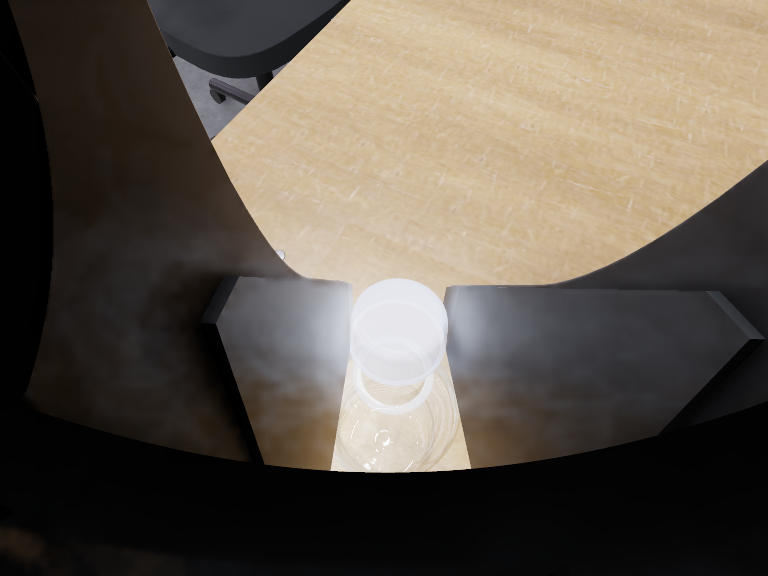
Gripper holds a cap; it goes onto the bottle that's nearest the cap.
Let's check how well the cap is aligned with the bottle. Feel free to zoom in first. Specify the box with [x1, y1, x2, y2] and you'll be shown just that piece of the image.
[320, 300, 500, 480]
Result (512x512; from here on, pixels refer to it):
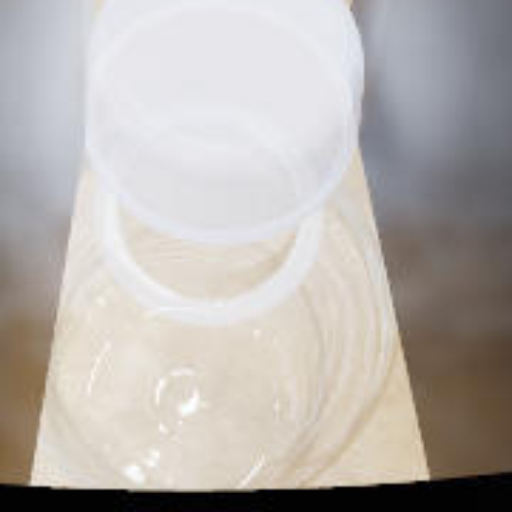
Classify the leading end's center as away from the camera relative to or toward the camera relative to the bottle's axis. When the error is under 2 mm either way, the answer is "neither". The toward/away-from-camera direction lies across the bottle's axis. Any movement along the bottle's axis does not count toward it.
neither
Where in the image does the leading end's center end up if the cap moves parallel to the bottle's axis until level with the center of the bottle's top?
x=204, y=209
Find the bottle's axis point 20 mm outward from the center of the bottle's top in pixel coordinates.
x=216, y=154
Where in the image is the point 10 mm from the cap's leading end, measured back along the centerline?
x=225, y=64
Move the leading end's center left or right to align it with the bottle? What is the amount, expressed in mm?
0 mm
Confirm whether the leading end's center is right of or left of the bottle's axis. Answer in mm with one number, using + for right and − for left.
0
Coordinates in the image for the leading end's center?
x=218, y=113
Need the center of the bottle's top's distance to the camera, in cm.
15.3 cm
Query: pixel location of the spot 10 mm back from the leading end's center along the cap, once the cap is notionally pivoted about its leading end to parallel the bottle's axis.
x=223, y=75
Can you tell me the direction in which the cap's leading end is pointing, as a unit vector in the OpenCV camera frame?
[-0.04, 0.56, 0.83]
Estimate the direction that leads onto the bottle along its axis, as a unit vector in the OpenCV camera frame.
[-0.02, 0.47, 0.88]
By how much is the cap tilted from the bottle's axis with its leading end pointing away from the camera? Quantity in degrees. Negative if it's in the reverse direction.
-6
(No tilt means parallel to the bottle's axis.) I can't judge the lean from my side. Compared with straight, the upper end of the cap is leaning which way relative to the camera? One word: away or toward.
away
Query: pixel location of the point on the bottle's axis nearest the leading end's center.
x=223, y=109
